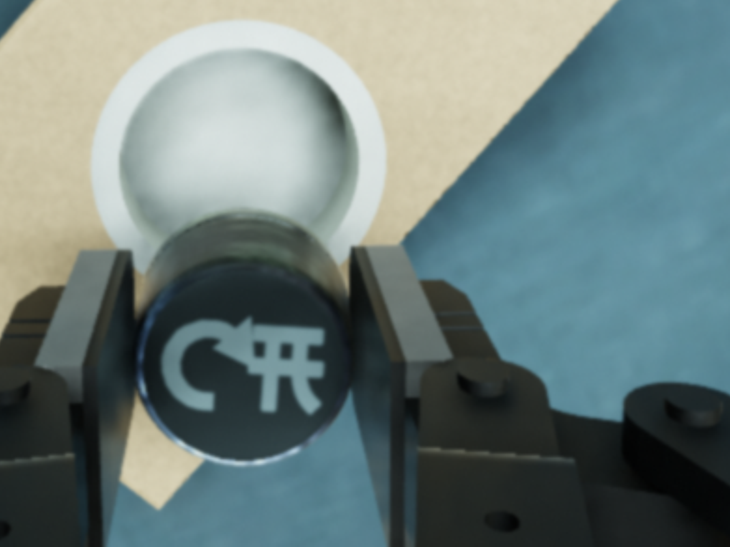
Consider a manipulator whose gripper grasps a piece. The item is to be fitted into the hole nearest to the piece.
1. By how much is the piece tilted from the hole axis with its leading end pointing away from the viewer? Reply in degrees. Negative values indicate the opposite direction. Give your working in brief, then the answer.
Leading end at (243, 307)
10 mm back along its center line: (243, 337)
If it were straight, that would be at (249, 337)
The difference has a component of 1.2 px toward the viewer
At about 6.86 px/mm, that's 1.2 / 6.86 = 0.2 mm
Its tail end leans asin(0.2 / 10) = 1° that way, so its leading end points away from the viewer
Answer: 1
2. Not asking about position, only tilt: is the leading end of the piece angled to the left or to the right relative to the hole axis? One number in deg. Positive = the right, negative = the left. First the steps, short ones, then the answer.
Leading end at (243, 307)
10 mm back along its center line: (243, 337)
If it were straight, that would be at (249, 337)
The difference has a component of 5.7 px to the left
At about 7.29 px/mm, that's 5.7 / 7.29 = 0.8 mm
Its tail end leans asin(0.8 / 10) = 5° that way, so its leading end points to the right
Answer: 5
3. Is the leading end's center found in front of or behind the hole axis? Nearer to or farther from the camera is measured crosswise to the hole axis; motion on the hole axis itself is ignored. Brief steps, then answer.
Leading end at (243, 307), hole at (240, 166)
Gap along the axis ≈ 2.9 mm
Pushed straight in, it lands at (241, 299)
Its miss has a component of 130.4 px away from the viewer
Scale that way ≈ 6.49 px/mm
Offset = 130.4 / 6.49 = 20.1 mm
Answer: behind
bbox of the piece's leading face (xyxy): [138, 206, 348, 406]
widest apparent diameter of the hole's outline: 241 px
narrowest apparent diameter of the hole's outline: 231 px
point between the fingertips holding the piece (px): (242, 335)
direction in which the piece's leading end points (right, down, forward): [0.00, -0.15, 0.99]
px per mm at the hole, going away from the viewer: 6.6
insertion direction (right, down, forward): [-0.08, -0.15, 0.99]
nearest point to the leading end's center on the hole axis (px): (241, 172)
